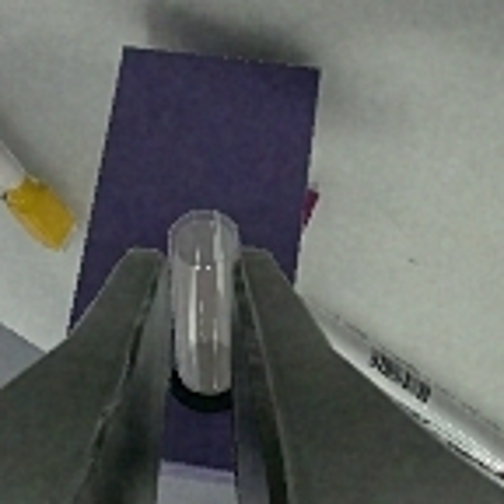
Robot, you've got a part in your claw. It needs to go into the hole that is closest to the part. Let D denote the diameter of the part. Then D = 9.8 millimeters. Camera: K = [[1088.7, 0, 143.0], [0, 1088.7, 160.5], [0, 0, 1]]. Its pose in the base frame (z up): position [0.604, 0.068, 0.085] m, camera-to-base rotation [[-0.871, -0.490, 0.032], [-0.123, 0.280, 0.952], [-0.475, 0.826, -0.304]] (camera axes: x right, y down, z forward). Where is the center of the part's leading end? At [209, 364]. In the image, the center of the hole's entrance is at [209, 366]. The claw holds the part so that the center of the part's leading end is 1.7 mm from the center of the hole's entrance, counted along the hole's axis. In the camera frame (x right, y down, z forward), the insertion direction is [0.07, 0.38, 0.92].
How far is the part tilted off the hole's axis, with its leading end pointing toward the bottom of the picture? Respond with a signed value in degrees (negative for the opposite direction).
+16
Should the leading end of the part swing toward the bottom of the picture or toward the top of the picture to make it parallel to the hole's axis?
Up
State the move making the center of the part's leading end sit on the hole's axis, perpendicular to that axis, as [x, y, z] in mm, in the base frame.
[0.0, 0.0, 0.0]
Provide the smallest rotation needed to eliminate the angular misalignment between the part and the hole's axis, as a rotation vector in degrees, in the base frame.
[-14, -3, -7]
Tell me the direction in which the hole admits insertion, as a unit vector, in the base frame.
[-0.22, 0.97, 0.00]
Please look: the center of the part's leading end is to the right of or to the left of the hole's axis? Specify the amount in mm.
0.0 mm
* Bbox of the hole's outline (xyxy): [163, 321, 255, 413]
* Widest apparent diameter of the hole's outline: 93 px
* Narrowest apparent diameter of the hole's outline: 91 px
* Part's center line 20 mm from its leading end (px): [206, 297]
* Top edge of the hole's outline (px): [208, 321]
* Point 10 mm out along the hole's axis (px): [208, 352]
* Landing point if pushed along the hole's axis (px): [209, 367]
